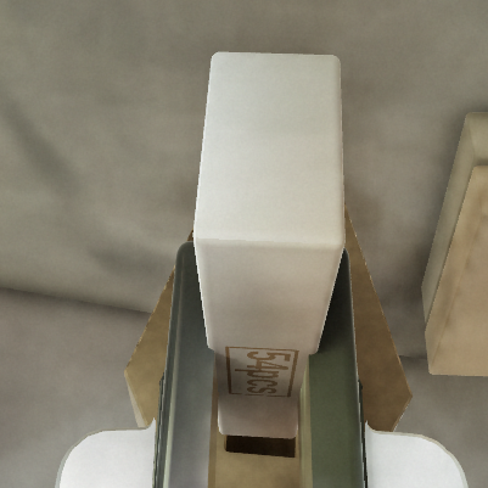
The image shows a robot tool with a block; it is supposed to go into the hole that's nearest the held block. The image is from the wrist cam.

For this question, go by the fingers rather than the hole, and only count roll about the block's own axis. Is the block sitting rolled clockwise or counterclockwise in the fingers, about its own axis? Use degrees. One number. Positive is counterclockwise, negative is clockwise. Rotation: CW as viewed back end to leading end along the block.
-2
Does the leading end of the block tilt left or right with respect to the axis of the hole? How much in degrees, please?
Right, 1°
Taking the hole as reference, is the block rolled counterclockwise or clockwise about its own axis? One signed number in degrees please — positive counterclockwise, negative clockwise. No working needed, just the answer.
+1
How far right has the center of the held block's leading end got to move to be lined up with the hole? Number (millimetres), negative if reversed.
+1.8
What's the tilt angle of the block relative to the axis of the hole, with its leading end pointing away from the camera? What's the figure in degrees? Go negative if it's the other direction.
+8
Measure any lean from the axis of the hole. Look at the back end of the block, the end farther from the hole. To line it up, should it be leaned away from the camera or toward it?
Away
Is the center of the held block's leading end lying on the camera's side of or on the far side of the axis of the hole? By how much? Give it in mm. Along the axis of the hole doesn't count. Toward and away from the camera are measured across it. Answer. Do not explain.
Far side, 0.1 mm
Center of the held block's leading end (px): [260, 363]
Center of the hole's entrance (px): [267, 382]
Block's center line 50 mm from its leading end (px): [266, 240]
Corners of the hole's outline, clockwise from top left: [235, 316], [306, 322], [303, 458], [223, 451]
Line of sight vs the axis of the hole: 25°
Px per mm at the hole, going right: 4.8
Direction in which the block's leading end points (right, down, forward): [0.03, 0.50, 0.86]
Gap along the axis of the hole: 8.2 mm
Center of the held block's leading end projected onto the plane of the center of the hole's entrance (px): [258, 381]
